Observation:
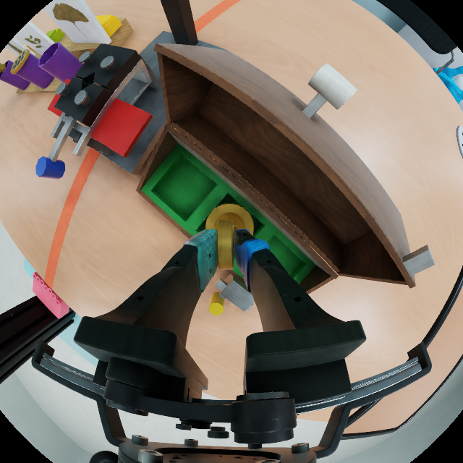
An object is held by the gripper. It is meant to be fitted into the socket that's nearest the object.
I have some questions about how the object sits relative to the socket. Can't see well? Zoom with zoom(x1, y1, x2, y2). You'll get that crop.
zoom(170, 160, 290, 280)
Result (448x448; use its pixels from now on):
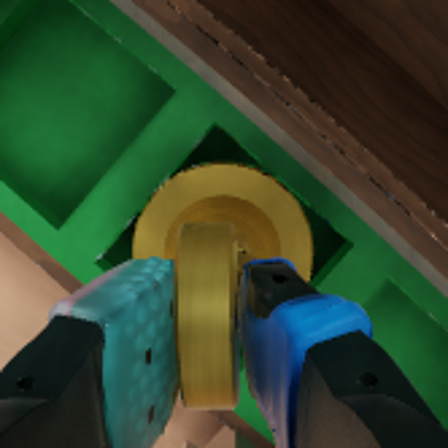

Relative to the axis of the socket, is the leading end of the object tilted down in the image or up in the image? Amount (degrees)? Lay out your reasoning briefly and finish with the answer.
Leading end at [223, 249]
50 mm back along its center line: [212, 301]
If it were straight, that would be at [220, 279]
The difference has a component of 22.6 px down in the image
At about 6.14 px/mm, that's 22.6 / 6.14 = 3.7 mm
Its back end leans asin(3.7 / 50) = 4° that way, so its leading end points up in the image
Answer: up, 4°

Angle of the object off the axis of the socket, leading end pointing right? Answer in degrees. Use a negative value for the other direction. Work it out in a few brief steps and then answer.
Leading end at [223, 249]
50 mm back along its center line: [212, 301]
If it were straight, that would be at [220, 279]
The difference has a component of 7.6 px left
At about 6.21 px/mm, that's 7.6 / 6.21 = 1.2 mm
Its back end leans asin(1.2 / 50) = 1° that way, so its leading end points right
Answer: 1

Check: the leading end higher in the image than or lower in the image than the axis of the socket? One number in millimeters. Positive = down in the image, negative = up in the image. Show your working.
Leading end at [223, 249], socket at [223, 253]
Gap along the axis ≈ 2.0 mm
Pushed straight in, it lands at [223, 248]
Its miss has a component of 5.0 px up in the image
Scale that way ≈ 4.34 px/mm
Offset = 5.0 / 4.34 = 1.2 mm
Answer: -1.2
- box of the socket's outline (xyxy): [91, 119, 356, 382]
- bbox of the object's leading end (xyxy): [136, 161, 310, 333]
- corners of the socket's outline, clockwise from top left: [214, 119], [356, 244], [232, 382], [91, 262]
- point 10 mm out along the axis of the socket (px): [223, 257]
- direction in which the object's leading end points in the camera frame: [0.03, -0.19, 0.98]
